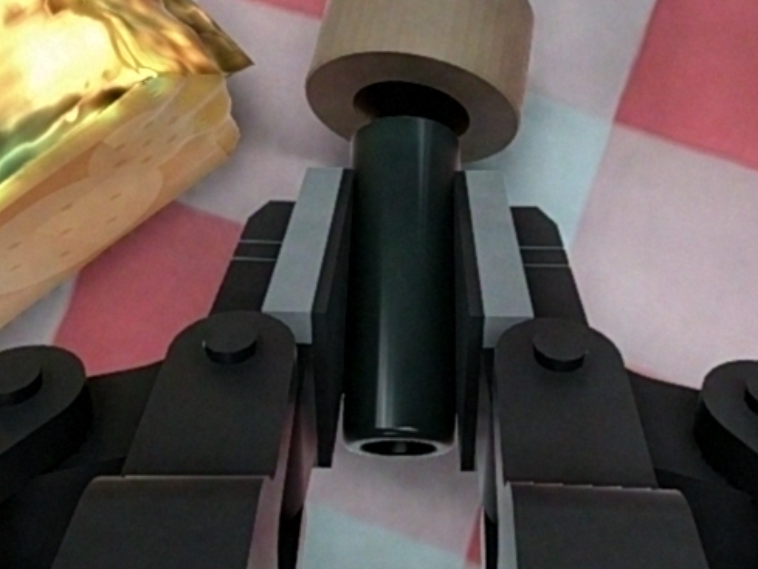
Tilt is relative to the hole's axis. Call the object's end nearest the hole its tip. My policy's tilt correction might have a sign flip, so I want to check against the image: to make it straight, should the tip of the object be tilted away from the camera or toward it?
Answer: The tip should be tilted toward the camera.
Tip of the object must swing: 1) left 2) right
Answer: 2
